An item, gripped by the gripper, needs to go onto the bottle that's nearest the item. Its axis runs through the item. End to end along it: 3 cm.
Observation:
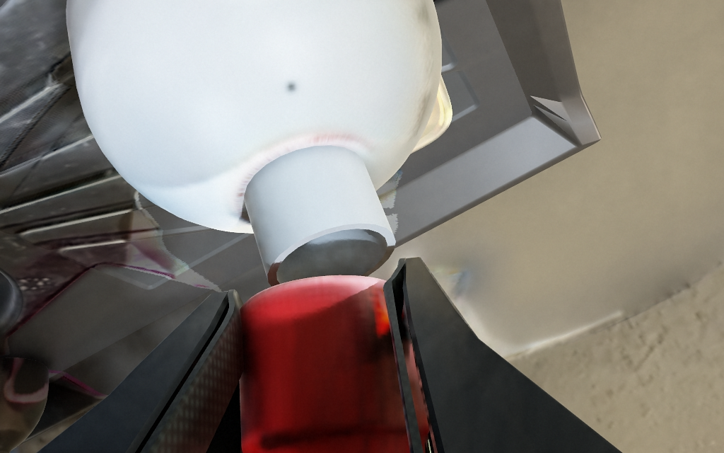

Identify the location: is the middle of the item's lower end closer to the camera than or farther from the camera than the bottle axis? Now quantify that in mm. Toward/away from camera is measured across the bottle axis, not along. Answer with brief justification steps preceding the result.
Leading end at (325, 304), bottle at (332, 262)
Gap along the axis ≈ 7.1 mm
Pushed straight on, it lands at (312, 267)
Its miss has a component of 1.7 px closer to the camera
Scale that way ≈ 2.71 px/mm
Offset = 1.7 / 2.71 = 0.6 mm
Answer: 0.6 mm closer

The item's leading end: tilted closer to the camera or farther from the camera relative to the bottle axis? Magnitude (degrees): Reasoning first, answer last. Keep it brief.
If it were straight, the item would be seen about 66° from end-on
It's seen about 71° from end-on
Its rear end leans 71 - 66 = 5° farther from the camera, so its leading end points closer to the camera
Answer: 5° closer
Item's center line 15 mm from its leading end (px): (333, 396)
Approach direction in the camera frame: [-0.32, -0.82, 0.48]
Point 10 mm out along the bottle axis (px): (351, 314)
